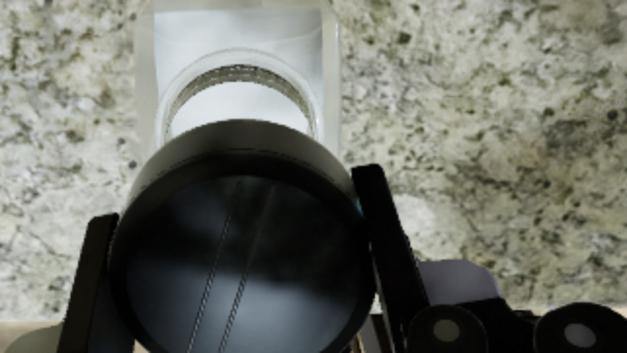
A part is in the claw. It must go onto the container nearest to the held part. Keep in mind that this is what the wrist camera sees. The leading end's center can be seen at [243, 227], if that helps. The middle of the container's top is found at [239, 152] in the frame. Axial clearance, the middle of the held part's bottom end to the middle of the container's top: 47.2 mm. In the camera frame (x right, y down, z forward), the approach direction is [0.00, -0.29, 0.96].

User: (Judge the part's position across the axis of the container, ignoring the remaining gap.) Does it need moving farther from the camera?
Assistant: Yes.
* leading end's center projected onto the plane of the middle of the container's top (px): [241, 142]
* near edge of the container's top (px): [238, 76]
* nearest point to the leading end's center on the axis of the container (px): [240, 240]
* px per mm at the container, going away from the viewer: 3.0
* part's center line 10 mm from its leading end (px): [243, 253]
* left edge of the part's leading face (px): [125, 227]
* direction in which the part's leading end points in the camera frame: [0.02, -0.29, 0.96]
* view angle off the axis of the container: 25.3°
